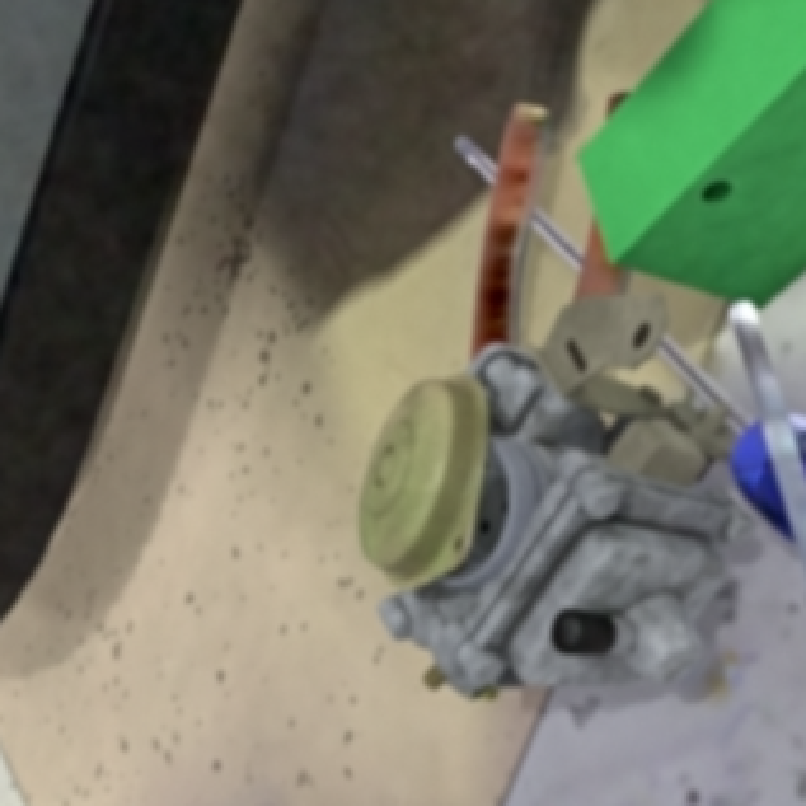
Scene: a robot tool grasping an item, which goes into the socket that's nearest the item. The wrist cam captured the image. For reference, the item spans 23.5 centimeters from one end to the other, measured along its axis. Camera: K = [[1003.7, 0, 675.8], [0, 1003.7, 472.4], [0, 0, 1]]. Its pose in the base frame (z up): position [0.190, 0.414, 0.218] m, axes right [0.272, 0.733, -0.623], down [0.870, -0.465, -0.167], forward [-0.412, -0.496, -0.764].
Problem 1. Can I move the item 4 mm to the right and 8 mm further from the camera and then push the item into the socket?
Not yet. That move goes the wrong way. Tilt the item's rear end 4° to the right and 9° further from the camera, pivoting on its leading end. Shift the item 4 mm to the right and 8 mm nearer to the camera. Then slide it straight in.
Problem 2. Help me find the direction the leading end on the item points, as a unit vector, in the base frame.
[-0.99, 0.00, -0.16]
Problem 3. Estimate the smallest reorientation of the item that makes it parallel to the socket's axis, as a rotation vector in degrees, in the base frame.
[0, 9, 0]
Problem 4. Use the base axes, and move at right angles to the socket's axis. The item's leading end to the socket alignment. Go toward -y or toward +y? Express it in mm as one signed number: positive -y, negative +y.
-7
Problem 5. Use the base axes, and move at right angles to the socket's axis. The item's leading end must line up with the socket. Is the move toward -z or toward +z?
+z
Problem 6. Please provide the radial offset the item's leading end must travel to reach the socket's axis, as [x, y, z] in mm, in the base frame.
[0.0, 7.1, 5.5]
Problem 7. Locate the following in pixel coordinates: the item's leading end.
(740, 308)
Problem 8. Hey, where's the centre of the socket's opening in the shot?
(716, 191)
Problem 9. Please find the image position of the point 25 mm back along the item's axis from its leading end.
(765, 397)
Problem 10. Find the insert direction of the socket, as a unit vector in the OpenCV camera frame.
[-0.27, -0.87, 0.41]
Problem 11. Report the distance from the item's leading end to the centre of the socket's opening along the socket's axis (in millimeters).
26 mm
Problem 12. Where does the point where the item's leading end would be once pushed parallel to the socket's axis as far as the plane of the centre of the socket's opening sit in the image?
(707, 219)
